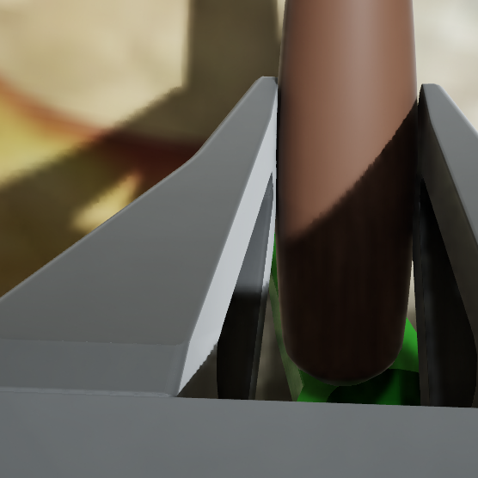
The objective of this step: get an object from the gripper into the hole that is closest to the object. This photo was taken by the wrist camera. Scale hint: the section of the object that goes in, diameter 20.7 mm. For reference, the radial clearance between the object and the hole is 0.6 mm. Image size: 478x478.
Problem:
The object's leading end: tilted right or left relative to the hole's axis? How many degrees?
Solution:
6° left
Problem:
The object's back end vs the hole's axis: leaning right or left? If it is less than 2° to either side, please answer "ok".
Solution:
right
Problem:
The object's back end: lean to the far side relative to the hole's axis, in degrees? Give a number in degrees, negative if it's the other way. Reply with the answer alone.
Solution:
1
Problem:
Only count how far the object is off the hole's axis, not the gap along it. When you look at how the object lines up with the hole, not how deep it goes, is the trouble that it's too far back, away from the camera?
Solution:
Yes
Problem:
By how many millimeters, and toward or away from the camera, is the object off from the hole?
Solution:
4.6 mm away from the camera.
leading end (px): [342, 363]
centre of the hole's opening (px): [387, 410]
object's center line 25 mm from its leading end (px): [344, 236]
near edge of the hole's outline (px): [392, 457]
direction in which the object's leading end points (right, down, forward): [-0.02, 0.88, 0.47]
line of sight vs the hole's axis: 49°
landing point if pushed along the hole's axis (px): [346, 396]
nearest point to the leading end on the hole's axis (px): [384, 377]
